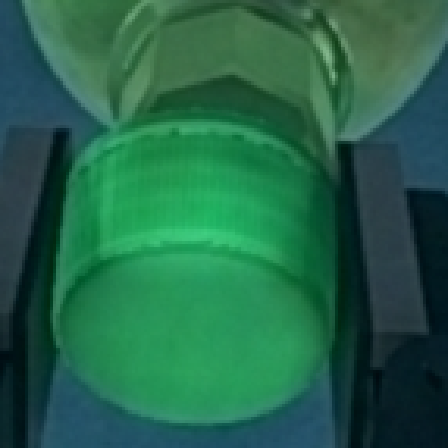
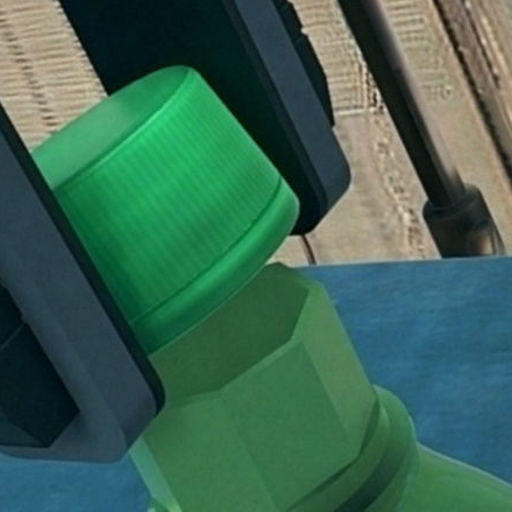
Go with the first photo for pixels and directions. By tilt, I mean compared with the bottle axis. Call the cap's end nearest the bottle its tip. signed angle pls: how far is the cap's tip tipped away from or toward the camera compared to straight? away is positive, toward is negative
-14°
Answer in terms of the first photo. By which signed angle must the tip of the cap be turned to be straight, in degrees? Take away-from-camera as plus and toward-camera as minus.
+14°
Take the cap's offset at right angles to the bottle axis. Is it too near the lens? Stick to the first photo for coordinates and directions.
No
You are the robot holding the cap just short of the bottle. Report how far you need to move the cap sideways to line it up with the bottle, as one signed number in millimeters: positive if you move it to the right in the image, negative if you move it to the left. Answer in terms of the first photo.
+2 mm
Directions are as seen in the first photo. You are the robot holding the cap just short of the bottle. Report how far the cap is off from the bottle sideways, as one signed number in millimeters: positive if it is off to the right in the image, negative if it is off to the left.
-2 mm
